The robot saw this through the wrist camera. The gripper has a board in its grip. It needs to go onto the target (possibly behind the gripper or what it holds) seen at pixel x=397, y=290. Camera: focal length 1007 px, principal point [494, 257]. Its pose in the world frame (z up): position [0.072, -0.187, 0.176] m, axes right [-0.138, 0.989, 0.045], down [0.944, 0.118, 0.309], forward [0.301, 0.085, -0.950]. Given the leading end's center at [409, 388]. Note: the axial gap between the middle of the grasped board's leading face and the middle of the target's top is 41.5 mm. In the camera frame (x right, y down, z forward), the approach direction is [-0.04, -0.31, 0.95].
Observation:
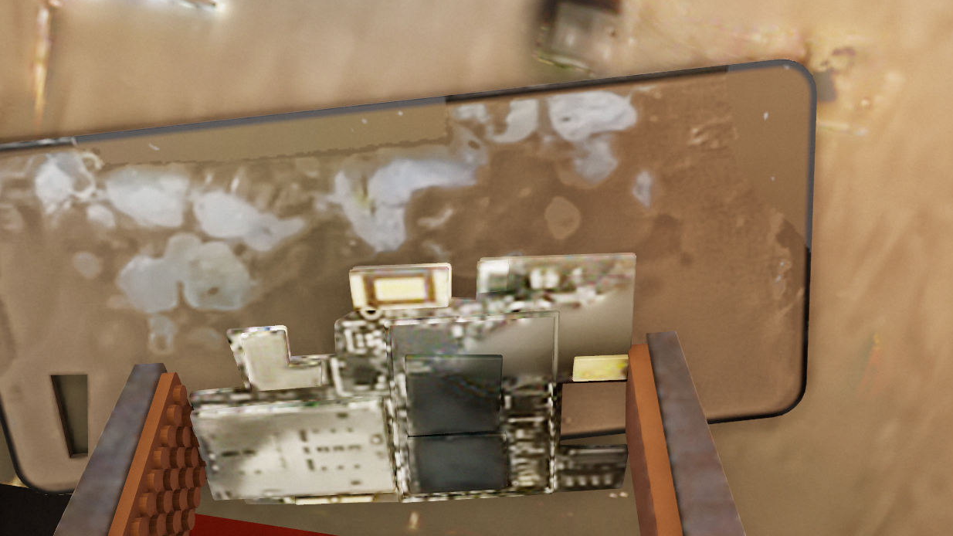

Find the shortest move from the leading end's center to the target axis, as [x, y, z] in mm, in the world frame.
[-0.5, -3.8, 0.0]
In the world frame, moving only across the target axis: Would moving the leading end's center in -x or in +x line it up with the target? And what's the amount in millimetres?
0.5 mm -x
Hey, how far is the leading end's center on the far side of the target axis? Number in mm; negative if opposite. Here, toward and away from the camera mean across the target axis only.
0.5
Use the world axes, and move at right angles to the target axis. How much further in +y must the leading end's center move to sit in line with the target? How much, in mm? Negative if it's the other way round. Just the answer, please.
-3.8
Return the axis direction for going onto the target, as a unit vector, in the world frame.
[0.00, 0.00, -1.00]
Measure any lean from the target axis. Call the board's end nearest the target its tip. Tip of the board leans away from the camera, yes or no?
No
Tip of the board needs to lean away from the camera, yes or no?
Yes
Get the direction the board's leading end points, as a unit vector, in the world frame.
[-0.31, -0.01, -0.95]
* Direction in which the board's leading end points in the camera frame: [-0.01, -0.59, 0.81]
